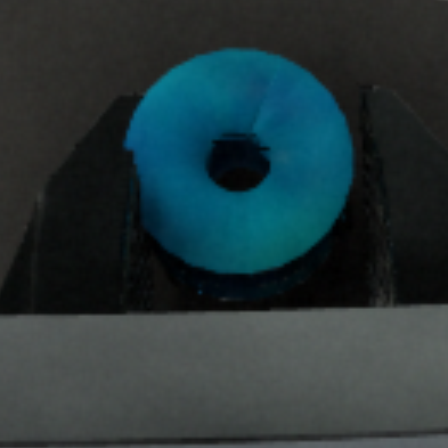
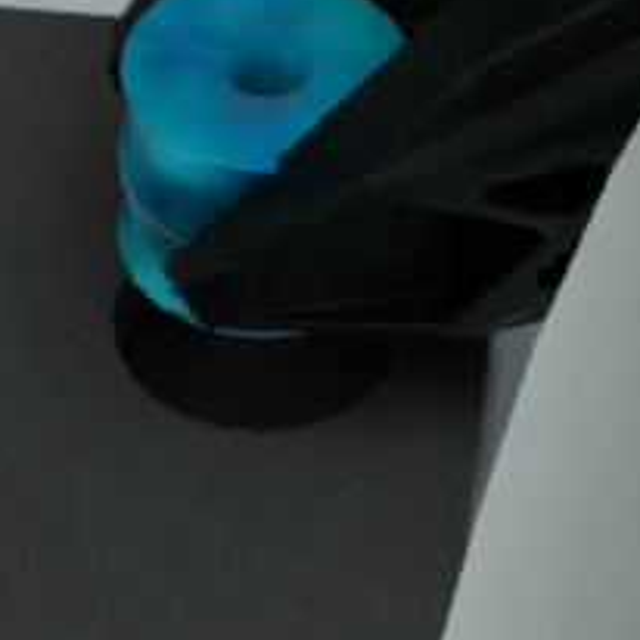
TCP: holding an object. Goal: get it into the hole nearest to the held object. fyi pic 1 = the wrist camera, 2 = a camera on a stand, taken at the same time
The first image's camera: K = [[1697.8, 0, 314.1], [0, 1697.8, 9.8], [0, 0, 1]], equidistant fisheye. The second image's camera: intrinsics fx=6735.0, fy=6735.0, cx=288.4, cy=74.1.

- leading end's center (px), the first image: x=241, y=197
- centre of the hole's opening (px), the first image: x=250, y=218
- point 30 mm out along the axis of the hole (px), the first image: x=221, y=136
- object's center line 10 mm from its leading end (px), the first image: x=239, y=174
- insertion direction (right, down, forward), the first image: [0.05, 0.35, 0.93]
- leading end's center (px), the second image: x=260, y=235
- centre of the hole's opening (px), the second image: x=259, y=318
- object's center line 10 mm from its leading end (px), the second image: x=264, y=133
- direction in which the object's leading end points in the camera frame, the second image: [-0.03, 0.73, 0.68]
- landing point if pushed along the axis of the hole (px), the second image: x=261, y=319
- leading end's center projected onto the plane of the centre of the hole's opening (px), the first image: x=249, y=219

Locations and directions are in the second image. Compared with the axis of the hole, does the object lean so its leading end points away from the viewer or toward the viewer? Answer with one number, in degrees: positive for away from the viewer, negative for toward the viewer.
-4

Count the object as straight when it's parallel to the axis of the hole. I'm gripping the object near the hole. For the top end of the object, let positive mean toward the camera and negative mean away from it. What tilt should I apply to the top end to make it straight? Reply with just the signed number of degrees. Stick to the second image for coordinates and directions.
4

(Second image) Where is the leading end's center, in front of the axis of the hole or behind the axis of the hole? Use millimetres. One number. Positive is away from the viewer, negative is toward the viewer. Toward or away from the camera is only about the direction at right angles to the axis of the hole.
0

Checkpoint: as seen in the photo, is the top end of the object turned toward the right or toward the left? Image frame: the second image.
right

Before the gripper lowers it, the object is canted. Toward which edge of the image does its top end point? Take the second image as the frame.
Right
